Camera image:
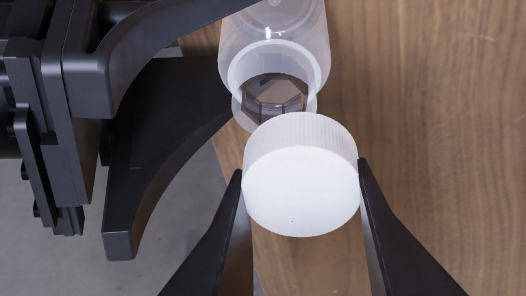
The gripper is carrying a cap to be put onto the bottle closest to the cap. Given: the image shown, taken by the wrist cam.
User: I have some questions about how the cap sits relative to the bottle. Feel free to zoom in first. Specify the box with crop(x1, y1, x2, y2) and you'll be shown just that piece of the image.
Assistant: crop(170, 0, 430, 260)
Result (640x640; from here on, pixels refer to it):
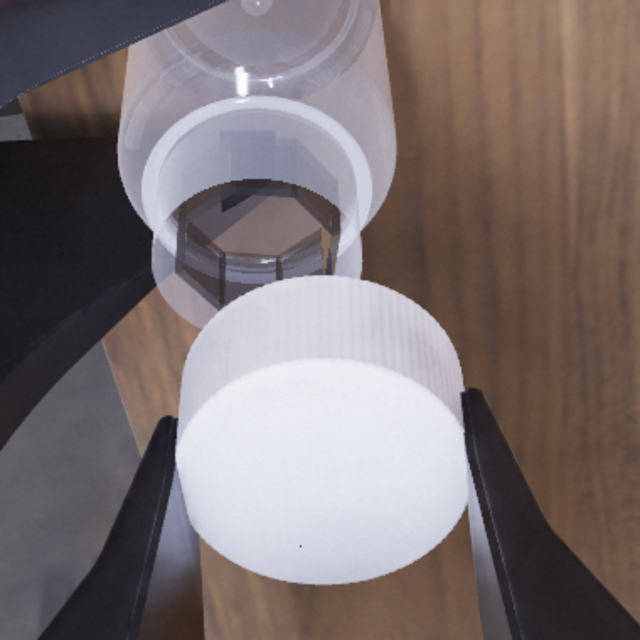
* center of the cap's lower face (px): (321, 390)
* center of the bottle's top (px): (257, 253)
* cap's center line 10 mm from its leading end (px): (322, 439)
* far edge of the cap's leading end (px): (322, 494)
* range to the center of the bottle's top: 22.4 cm
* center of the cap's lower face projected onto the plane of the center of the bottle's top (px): (312, 224)
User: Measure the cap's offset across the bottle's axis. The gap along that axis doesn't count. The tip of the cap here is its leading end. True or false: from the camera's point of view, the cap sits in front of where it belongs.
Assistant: True
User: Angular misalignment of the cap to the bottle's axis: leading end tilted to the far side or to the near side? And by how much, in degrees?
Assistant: 7° to the far side
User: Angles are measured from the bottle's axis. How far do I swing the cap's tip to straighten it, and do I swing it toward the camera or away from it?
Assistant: 7°, toward the camera
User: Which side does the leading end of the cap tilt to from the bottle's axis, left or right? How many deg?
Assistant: 1° right
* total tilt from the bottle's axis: 7°
